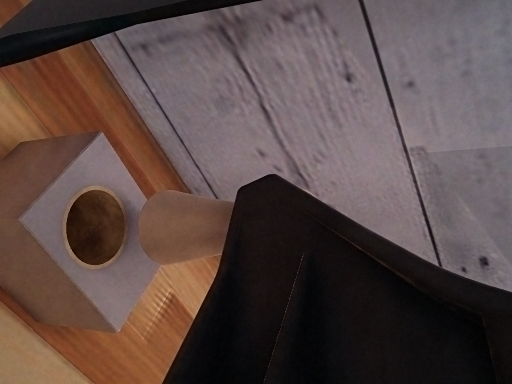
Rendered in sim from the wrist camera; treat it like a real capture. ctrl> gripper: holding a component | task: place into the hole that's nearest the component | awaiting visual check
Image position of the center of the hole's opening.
(97, 227)
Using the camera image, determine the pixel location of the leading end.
(167, 227)
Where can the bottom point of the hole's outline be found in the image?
(96, 265)
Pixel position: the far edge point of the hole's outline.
(124, 227)
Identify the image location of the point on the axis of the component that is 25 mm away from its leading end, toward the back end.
(222, 227)
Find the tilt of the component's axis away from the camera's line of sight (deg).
38.9°
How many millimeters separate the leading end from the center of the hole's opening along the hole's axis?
23.2 mm
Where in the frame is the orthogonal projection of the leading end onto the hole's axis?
(149, 226)
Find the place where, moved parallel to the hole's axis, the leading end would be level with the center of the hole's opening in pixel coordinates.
(116, 227)
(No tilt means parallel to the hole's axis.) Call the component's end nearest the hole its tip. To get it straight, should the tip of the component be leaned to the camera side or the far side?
Lean it 10.1° to the camera side.
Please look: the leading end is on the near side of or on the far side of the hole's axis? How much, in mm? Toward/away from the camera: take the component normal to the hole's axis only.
Far side, 8.4 mm
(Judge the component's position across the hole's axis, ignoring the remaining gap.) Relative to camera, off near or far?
Far
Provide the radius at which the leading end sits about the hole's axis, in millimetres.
8.4 mm
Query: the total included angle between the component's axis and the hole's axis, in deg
10.1°
